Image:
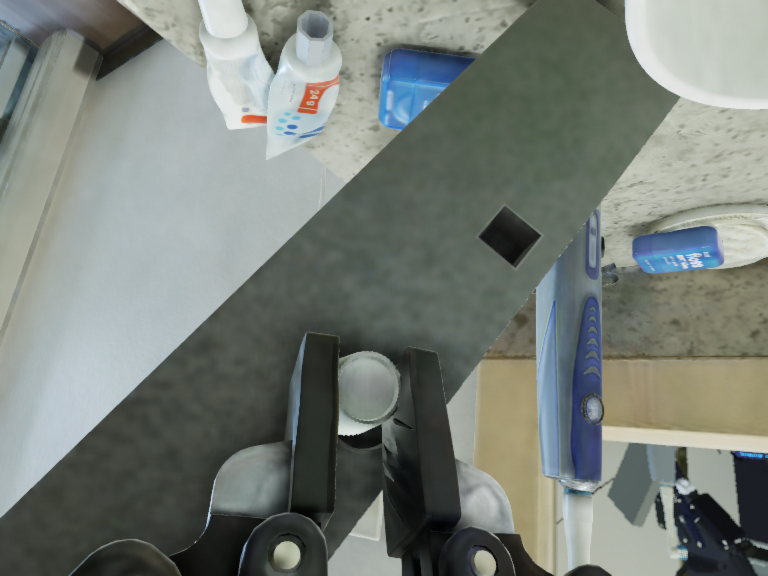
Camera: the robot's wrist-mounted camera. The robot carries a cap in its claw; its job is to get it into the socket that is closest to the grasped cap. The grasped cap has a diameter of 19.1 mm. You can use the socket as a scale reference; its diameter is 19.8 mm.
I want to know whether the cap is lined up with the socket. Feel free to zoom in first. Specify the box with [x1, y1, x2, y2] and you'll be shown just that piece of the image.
[270, 290, 450, 470]
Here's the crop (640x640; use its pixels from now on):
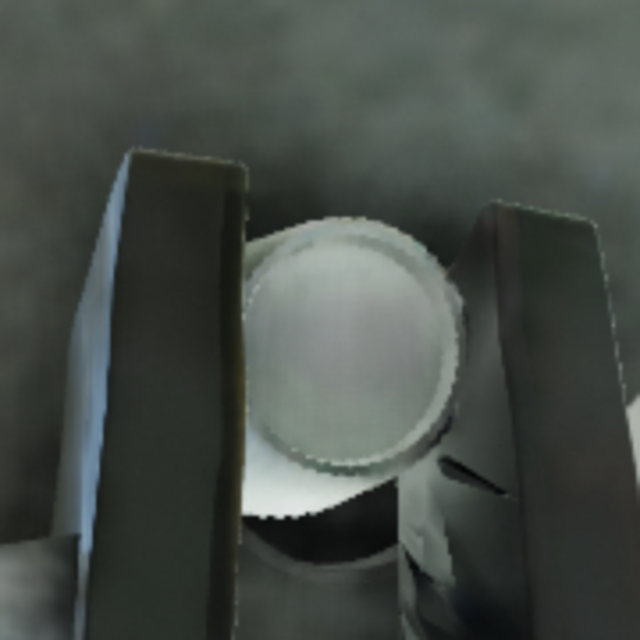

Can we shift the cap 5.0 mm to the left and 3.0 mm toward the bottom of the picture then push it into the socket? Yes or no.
No. That move goes the wrong way. Tilt the cap's tail end 7 deg to the left, pivoting on its leading end. Move the cap 5.0 mm to the right and 3.0 mm toward the bottom of the picture. Then slide it straight in.
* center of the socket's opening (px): [349, 421]
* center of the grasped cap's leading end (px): [280, 375]
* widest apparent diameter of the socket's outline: 290 px
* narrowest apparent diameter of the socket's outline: 278 px
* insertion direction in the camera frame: [-0.15, 0.29, 0.95]
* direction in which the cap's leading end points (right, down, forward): [-0.28, 0.27, 0.92]

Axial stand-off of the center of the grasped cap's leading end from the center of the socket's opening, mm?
Can't tell exactly when looking along the axis: about 0 to 6 mm. A side view would help.
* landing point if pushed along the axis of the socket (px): [278, 376]
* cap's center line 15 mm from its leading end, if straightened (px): [301, 357]
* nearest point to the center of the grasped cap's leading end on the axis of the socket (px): [351, 420]
